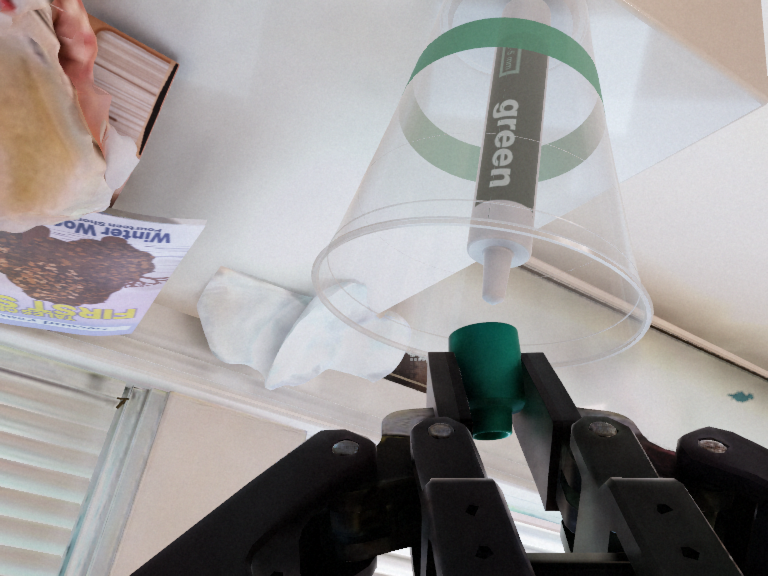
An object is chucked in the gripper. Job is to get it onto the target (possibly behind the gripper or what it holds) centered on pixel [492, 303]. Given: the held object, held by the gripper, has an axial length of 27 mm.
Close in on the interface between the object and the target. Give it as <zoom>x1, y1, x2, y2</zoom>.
<zoom>380, 290, 580, 490</zoom>
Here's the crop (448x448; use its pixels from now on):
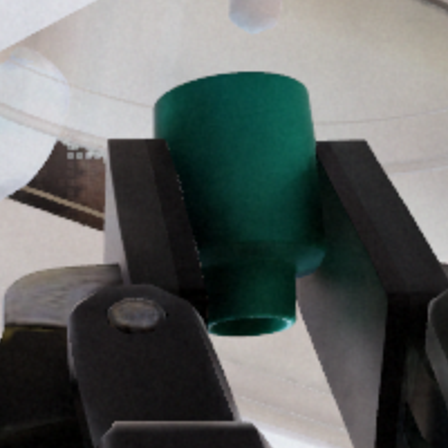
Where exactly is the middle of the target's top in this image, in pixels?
[251, 30]
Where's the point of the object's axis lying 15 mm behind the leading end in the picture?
[239, 219]
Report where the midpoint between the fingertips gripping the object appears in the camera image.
[231, 216]
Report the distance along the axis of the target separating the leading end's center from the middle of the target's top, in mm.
9.0
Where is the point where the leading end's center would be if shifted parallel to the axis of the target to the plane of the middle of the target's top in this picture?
[238, 29]
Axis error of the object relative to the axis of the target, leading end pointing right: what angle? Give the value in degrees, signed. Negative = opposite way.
-11
